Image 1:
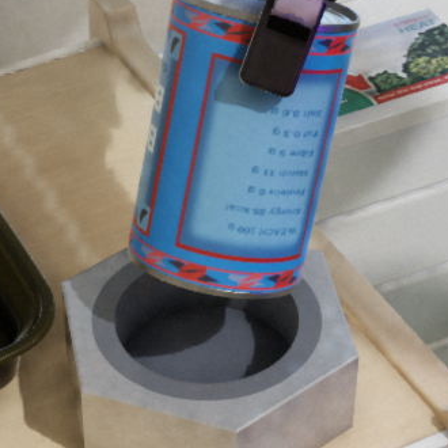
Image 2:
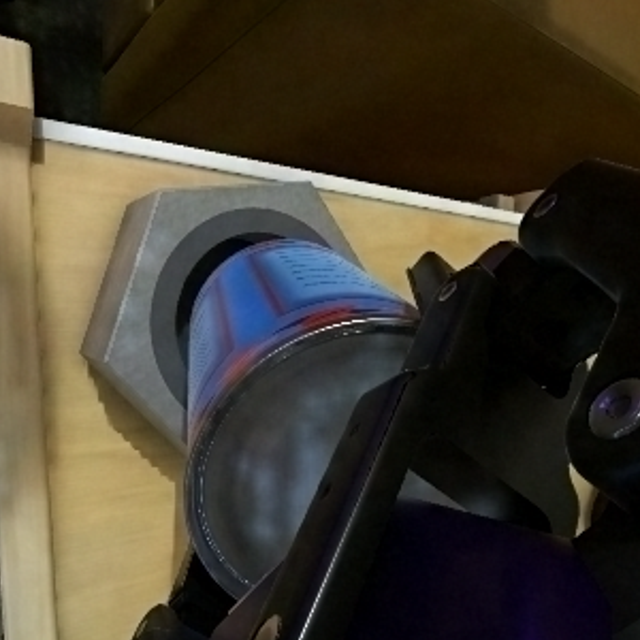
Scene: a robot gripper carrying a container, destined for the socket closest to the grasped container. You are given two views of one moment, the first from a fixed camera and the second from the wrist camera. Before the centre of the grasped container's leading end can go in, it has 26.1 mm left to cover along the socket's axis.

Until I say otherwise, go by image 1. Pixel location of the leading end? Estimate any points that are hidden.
[213, 265]
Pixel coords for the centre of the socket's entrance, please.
[206, 317]
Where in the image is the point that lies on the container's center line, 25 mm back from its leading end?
[224, 209]
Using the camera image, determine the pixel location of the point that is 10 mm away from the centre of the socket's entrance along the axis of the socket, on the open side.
[206, 300]
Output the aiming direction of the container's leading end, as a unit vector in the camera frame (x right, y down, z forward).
[-0.17, 0.91, 0.37]
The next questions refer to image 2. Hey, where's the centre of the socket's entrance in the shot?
[265, 327]
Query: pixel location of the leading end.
[287, 335]
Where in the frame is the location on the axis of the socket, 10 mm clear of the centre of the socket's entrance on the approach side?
[277, 328]
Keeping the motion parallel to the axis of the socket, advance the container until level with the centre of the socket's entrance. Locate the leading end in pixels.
[256, 332]
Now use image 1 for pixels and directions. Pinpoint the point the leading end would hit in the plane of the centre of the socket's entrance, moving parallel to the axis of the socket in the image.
[212, 311]
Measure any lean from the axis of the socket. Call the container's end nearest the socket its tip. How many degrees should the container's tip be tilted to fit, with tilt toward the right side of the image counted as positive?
11°
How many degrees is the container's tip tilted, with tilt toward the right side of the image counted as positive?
-11°
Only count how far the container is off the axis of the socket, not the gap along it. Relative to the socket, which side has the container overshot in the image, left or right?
Right
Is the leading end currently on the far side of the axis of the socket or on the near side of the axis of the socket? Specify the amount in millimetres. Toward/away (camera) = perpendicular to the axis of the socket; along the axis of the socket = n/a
4 mm to the far side
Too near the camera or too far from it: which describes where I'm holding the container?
Too far from it.
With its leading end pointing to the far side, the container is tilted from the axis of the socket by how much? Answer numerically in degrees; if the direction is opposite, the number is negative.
-23
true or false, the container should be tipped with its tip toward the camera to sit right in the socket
false
